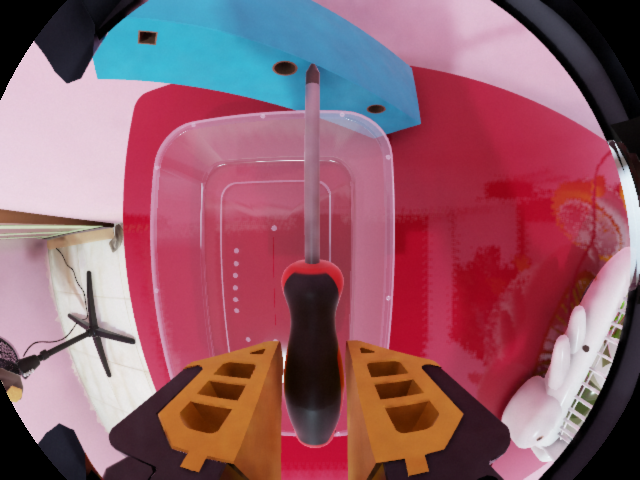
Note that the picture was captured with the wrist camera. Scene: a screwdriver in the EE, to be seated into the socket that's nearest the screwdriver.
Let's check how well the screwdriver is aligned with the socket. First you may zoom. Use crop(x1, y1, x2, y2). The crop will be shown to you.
crop(250, 10, 370, 130)
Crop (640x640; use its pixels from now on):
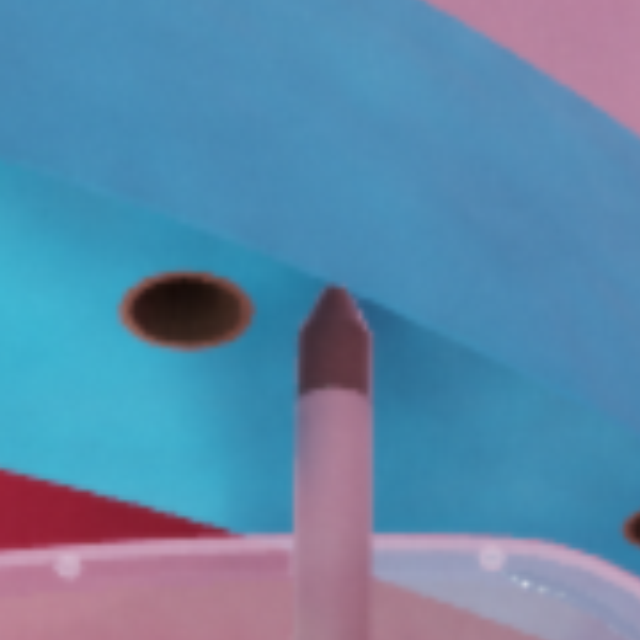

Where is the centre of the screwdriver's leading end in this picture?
(334, 288)

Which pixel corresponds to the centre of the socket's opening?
(186, 312)

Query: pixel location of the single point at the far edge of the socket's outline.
(187, 344)

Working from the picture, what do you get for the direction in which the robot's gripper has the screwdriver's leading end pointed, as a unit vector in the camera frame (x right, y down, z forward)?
[0.00, -0.99, -0.15]

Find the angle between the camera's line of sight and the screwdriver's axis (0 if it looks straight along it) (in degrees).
57.0

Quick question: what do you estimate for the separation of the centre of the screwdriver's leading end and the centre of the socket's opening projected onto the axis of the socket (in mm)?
0.6

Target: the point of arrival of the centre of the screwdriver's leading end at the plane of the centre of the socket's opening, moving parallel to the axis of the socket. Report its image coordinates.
(335, 282)

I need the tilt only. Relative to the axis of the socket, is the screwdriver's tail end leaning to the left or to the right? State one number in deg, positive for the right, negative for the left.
+0.8

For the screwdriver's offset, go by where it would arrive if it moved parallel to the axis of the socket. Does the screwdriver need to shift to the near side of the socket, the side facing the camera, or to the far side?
far

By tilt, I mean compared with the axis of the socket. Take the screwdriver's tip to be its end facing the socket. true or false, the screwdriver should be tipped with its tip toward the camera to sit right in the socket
false

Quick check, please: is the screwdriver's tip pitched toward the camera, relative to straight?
Yes

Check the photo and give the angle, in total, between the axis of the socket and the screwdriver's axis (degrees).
7.2
